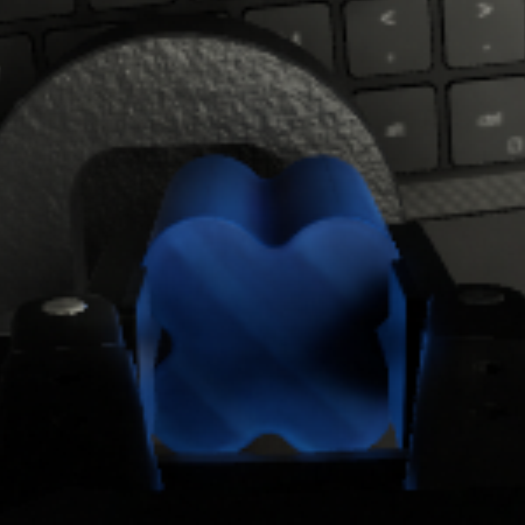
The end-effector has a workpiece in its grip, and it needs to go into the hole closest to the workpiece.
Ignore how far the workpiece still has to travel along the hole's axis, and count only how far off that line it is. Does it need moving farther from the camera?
Yes.
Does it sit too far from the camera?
No.
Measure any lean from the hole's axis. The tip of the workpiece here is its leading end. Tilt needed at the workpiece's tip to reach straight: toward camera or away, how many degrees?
Toward, 5°
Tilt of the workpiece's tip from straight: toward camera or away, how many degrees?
Away, 5°
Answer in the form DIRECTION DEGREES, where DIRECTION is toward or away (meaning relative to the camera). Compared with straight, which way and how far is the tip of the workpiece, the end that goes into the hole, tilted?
away 5
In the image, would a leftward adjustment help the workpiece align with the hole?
Yes
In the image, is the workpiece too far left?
No
